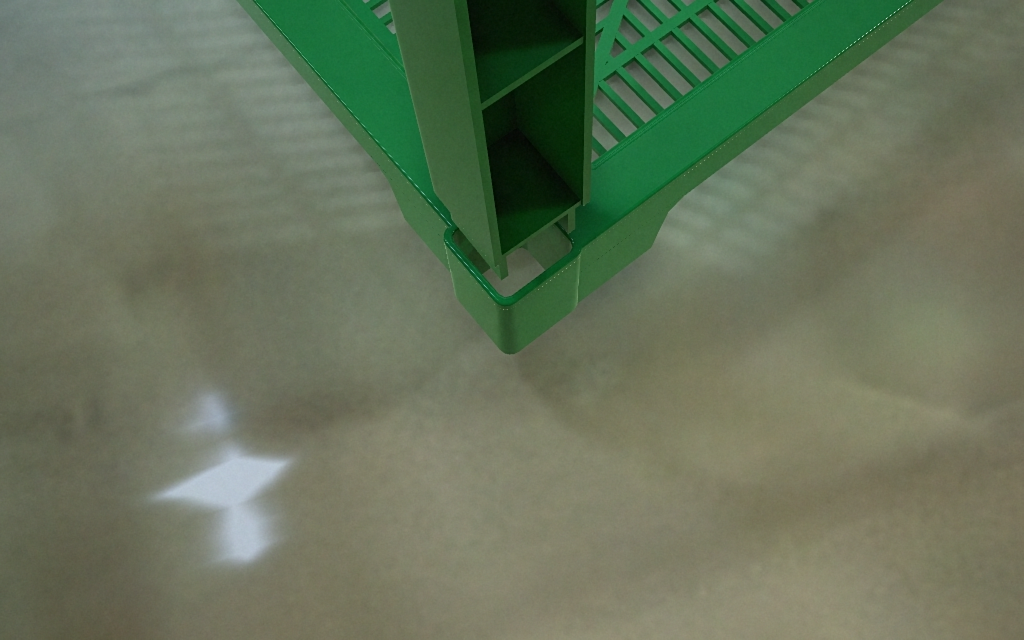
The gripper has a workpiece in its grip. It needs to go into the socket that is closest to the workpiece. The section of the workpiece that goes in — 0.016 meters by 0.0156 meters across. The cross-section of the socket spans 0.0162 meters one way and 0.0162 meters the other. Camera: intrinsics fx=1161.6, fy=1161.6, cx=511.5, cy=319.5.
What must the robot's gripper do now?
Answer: It's lined up and straight, so guide it straight in.
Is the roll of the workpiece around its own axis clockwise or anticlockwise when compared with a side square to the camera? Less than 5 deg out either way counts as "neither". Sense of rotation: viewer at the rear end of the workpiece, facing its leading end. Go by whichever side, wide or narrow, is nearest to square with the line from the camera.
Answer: anticlockwise
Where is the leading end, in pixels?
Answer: [511, 222]
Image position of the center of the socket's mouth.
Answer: [512, 240]
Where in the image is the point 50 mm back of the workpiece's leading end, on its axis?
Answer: [492, 56]
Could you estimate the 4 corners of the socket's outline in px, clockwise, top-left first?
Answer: [448, 234], [519, 183], [576, 246], [504, 300]
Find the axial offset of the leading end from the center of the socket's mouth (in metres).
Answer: 0.007 m
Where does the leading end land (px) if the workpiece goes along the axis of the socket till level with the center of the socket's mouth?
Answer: [512, 239]
